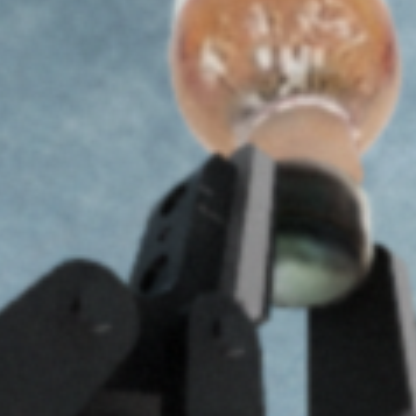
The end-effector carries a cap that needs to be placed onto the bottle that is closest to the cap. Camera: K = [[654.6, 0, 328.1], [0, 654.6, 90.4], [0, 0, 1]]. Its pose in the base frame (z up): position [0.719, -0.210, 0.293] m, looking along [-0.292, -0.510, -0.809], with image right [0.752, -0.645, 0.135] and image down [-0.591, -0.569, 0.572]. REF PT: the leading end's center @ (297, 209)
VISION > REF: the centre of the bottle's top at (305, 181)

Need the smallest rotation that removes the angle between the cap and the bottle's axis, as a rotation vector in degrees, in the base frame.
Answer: [5, 7, 0]
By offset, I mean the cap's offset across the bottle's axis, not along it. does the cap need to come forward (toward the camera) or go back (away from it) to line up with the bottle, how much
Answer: back, 3.4 mm
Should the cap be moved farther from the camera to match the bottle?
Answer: Yes
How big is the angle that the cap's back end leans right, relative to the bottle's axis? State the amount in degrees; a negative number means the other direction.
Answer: -9
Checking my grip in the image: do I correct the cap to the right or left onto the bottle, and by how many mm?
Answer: Right, 2.7 mm
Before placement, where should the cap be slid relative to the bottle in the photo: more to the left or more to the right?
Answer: It should be slid more to the right.
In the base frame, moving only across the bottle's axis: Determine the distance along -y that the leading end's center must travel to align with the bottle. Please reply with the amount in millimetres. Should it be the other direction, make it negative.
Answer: 4.3
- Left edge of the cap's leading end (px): (225, 212)
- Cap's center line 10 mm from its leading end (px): (294, 247)
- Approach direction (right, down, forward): [-0.14, -0.57, 0.81]
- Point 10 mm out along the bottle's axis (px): (310, 213)
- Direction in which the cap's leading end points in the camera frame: [0.01, -0.59, 0.80]
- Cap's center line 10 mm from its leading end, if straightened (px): (302, 246)
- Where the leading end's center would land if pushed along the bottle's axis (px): (292, 172)
